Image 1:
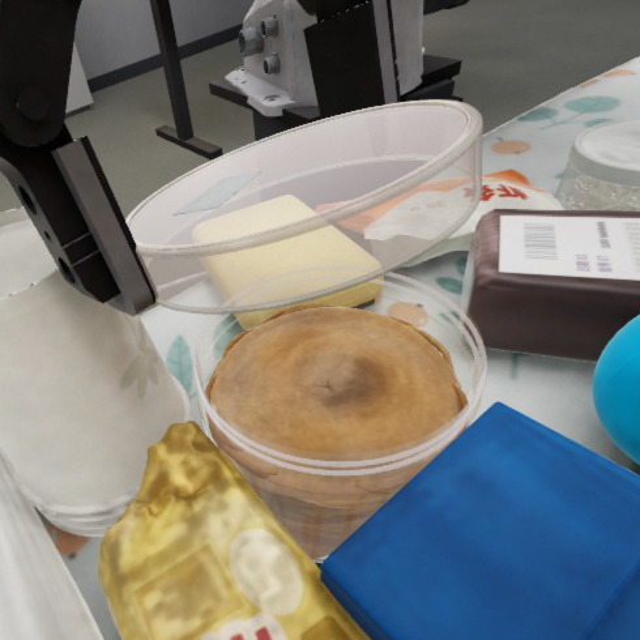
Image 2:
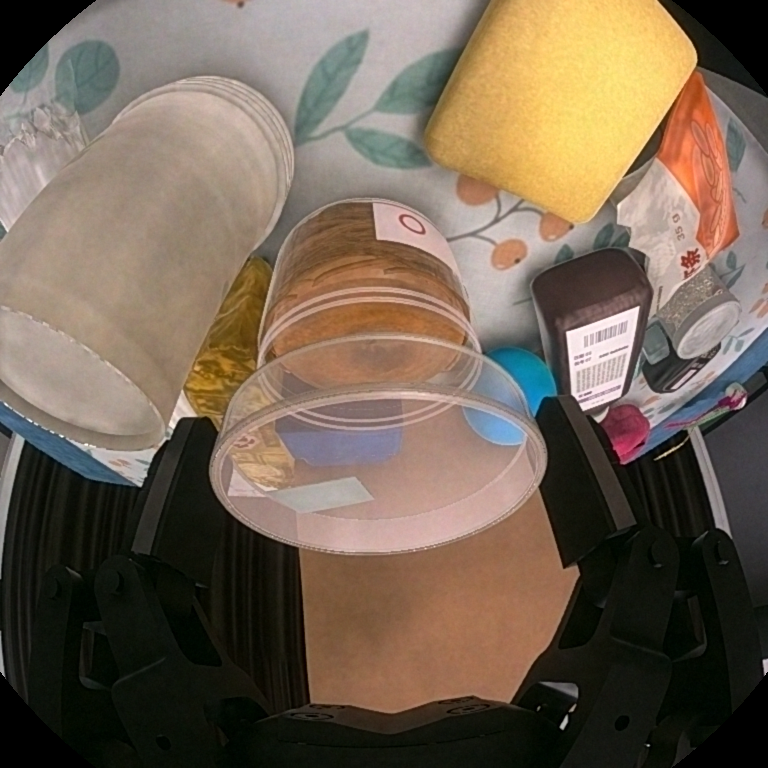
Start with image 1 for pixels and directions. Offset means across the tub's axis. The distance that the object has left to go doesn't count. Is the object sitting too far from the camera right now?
Yes
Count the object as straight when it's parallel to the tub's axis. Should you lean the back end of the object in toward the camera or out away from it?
toward
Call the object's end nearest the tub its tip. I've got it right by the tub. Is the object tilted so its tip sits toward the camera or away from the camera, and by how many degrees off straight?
Tip toward the camera, 9°
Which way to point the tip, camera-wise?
Away from the camera.
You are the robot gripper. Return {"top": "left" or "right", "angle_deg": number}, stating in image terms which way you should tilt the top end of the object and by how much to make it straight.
{"top": "right", "angle_deg": 10}
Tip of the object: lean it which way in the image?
Left
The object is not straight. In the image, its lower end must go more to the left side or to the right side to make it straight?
left
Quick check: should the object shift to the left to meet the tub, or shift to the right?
It should shift to the right.
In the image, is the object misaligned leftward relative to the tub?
Yes
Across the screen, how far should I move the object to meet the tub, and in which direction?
9.6 mm to the right
